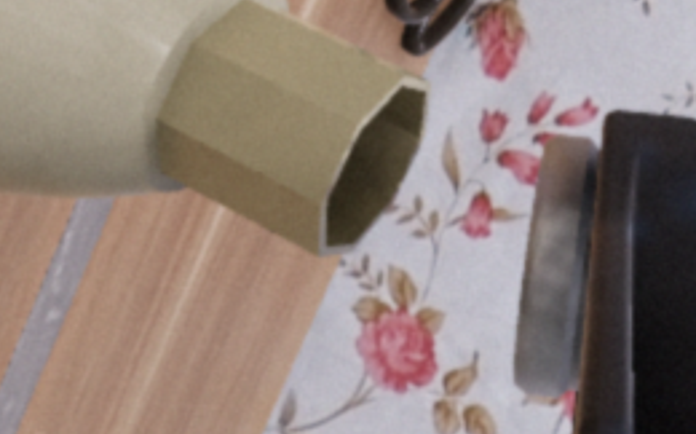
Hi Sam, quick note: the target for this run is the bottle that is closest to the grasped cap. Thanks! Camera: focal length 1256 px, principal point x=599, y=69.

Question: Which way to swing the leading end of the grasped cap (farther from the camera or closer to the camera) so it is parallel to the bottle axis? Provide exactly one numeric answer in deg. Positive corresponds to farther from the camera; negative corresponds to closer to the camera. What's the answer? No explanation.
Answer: +8
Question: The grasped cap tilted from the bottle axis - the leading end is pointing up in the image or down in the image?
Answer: Down
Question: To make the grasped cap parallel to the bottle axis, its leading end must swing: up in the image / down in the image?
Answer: Up
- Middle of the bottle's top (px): x=376, y=167
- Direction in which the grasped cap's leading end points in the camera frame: [-0.99, -0.12, 0.02]
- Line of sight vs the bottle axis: 71°
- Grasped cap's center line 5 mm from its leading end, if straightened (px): x=564, y=278
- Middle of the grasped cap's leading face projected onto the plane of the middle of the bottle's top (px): x=371, y=178
